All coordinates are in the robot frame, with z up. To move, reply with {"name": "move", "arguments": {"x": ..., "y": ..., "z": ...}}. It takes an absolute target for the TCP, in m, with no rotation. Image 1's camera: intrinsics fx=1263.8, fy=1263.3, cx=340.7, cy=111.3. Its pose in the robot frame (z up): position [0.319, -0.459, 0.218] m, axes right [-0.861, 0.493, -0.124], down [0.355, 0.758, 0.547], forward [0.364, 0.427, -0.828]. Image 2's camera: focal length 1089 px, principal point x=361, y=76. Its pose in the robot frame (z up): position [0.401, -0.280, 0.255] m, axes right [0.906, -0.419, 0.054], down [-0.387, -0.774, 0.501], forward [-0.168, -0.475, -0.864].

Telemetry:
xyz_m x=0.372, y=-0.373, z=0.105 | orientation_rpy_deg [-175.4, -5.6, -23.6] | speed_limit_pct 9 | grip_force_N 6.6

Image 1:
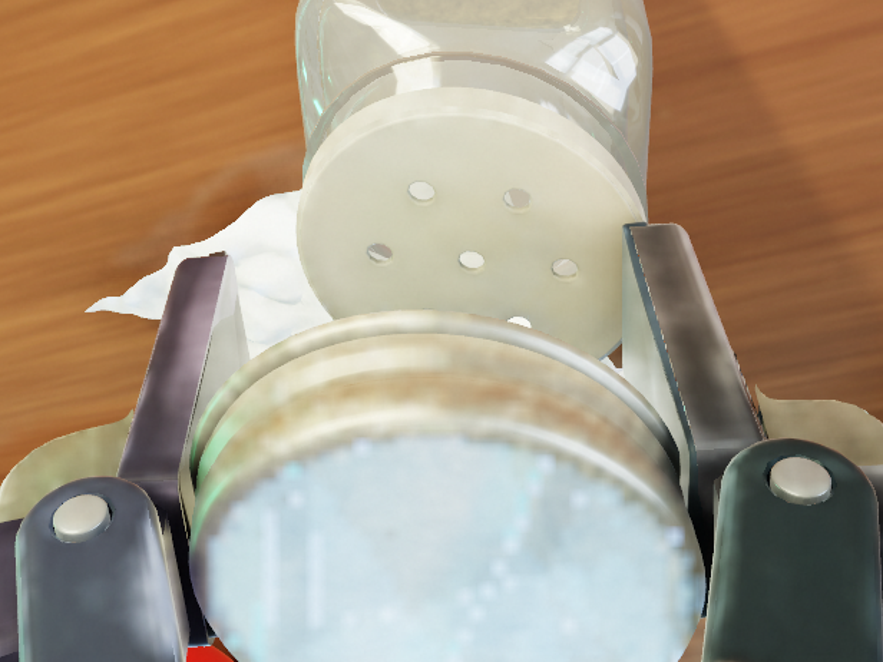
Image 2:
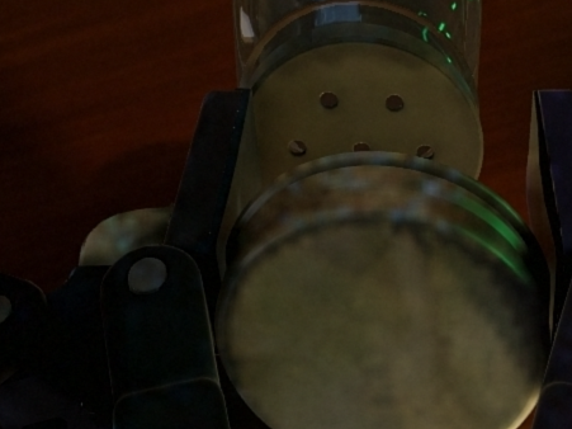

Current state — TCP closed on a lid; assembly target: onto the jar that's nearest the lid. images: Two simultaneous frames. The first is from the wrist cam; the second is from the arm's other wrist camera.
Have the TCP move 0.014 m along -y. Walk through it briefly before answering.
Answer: Now at x=0.372, y=-0.373, z=0.105
Move by x=0.000, y=-0.014, z=0.000
x: 0.372 + 0.000 = 0.372
y: -0.373 - 0.014 = -0.387
z: 0.105 + 0.000 = 0.105
Answer: {"name": "move", "arguments": {"x": 0.372, "y": -0.387, "z": 0.105}}
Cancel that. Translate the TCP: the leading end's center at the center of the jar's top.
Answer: {"name": "move", "arguments": {"x": 0.370, "y": -0.372, "z": 0.071}}
